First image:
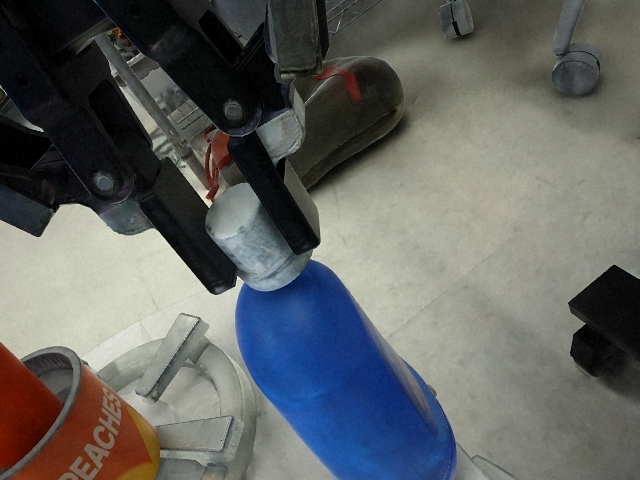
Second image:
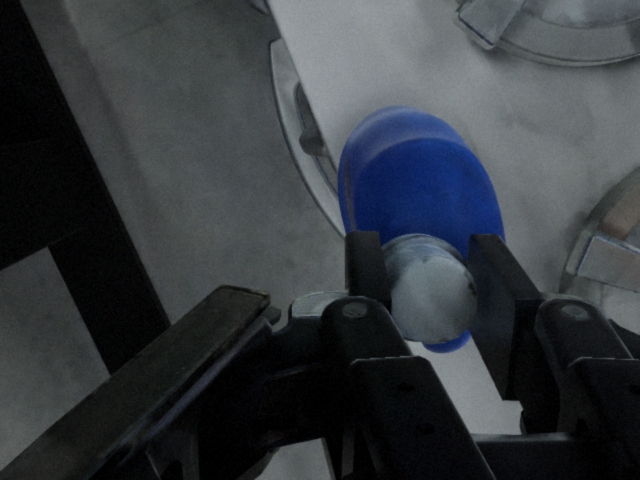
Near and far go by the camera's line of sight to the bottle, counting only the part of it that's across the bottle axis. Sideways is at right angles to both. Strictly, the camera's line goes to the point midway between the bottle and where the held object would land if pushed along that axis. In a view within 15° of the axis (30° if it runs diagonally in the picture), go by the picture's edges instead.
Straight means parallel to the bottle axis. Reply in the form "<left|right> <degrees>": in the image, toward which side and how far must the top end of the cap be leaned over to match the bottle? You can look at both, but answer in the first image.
right 7

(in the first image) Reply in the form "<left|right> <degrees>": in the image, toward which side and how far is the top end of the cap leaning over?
left 7

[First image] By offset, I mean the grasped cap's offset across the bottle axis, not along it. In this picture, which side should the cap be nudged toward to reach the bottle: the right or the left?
It should be nudged toward the left.

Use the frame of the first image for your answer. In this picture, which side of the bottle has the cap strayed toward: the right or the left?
It has strayed toward the right.

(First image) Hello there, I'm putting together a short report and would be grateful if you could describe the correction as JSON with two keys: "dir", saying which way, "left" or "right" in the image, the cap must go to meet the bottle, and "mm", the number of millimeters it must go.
{"dir": "left", "mm": 8.1}

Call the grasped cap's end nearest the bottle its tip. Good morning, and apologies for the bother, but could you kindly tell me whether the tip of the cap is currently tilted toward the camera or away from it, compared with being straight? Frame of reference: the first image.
Away

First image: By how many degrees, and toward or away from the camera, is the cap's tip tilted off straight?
5 degrees, away from the camera.
